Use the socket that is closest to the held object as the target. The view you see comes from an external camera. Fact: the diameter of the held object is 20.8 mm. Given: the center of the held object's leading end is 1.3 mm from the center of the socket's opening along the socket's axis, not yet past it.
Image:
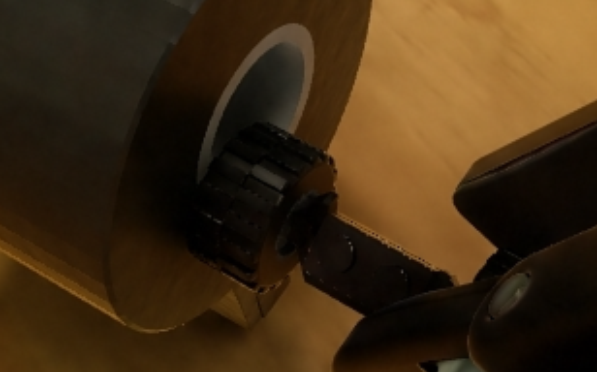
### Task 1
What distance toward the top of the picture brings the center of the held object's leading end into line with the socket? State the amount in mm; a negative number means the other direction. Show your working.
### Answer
Leading end at [229, 187], socket at [259, 119]
Gap along the axis ≈ 1.3 mm
Pushed straight in, it lands at [221, 183]
Its miss has a component of 74.1 px toward the bottom of the picture
Scale that way ≈ 7.24 px/mm
Offset = 74.1 / 7.24 = 10.2 mm
Answer: 10.2
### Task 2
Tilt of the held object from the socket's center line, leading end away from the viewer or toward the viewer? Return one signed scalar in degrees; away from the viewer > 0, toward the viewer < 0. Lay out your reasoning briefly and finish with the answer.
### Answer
If it were straight, the held object would be seen about 67° from end-on
It's seen about 66° from end-on
Its tail end leans 67 - 66 = 1° toward the viewer, so its leading end points away from the viewer
Answer: 1
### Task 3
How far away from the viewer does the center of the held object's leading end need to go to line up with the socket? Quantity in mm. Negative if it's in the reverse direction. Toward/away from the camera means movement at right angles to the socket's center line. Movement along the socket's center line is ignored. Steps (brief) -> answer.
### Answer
Leading end at [229, 187], socket at [259, 119]
Gap along the axis ≈ 1.3 mm
Pushed straight in, it lands at [221, 183]
Its miss has a component of 4.3 px toward the viewer
Scale that way ≈ 2.81 px/mm
Offset = 4.3 / 2.81 = 1.5 mm
Answer: 1.5
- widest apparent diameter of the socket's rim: 170 px
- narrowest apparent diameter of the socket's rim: 66 px
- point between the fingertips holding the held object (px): [461, 313]
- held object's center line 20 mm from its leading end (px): [351, 255]
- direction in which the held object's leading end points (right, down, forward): [-0.84, -0.38, 0.39]
